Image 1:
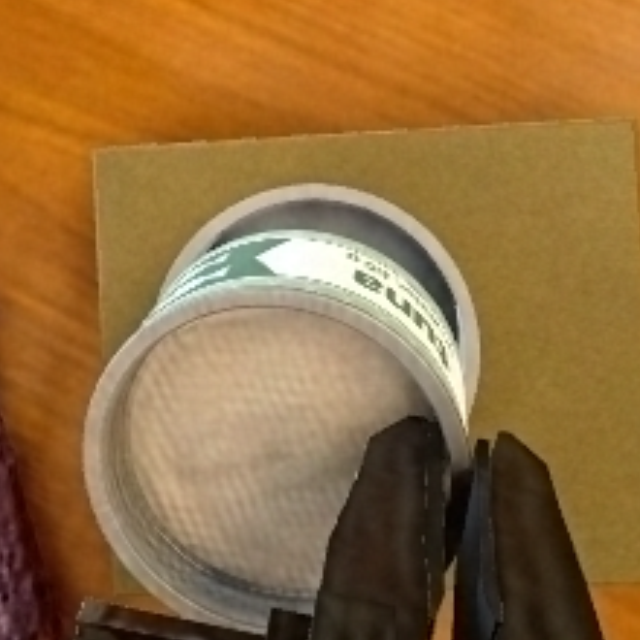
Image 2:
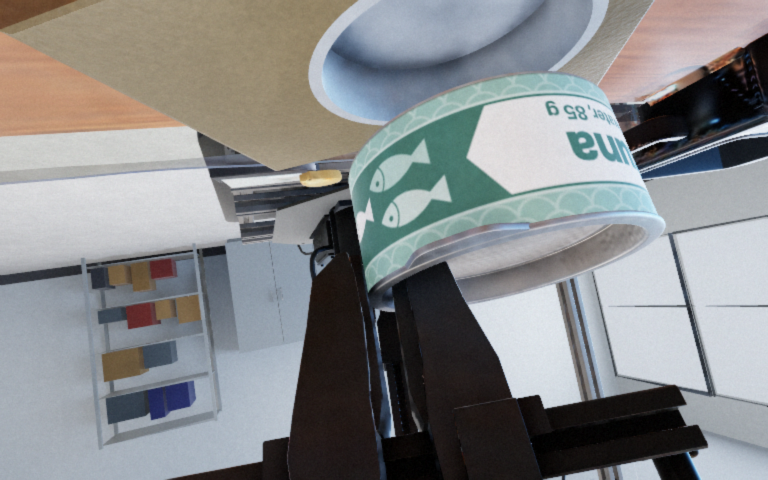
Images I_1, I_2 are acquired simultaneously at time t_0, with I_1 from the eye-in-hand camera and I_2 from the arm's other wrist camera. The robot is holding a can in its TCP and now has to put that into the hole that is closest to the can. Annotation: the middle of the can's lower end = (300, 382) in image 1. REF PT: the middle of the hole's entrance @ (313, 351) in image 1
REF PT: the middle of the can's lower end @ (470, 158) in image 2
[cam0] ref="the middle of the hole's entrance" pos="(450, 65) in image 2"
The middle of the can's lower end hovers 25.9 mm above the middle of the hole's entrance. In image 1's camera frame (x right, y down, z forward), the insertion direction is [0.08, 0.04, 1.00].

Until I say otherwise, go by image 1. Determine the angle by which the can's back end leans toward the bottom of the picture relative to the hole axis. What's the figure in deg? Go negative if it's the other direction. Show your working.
Leading end at (300, 382)
30 mm back along its center line: (273, 471)
If it were straight, that would be at (282, 432)
The difference has a component of 40.3 px toward the bottom of the picture
At about 6.1 px/mm, that's 40.3 / 6.1 = 6.6 mm
Its back end leans asin(6.6 / 30) = 13° that way, so its leading end points toward the top of the picture
Answer: 13
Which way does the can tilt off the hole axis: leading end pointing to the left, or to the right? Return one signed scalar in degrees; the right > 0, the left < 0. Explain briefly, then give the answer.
Leading end at (300, 382)
30 mm back along its center line: (273, 471)
If it were straight, that would be at (282, 432)
The difference has a component of 9.5 px to the left
At about 5.98 px/mm, that's 9.5 / 5.98 = 1.6 mm
Its back end leans asin(1.6 / 30) = 3° that way, so its leading end points to the right
Answer: 3
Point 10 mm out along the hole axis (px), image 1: (309, 362)
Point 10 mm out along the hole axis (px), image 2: (457, 100)
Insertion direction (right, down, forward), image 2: [-0.17, -0.98, 0.11]
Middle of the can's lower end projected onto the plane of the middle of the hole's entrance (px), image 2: (451, 65)
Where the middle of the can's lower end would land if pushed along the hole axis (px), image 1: (311, 350)
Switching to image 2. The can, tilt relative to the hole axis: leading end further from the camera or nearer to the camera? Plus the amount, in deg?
12 deg further
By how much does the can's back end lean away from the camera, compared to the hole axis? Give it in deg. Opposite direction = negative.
-12
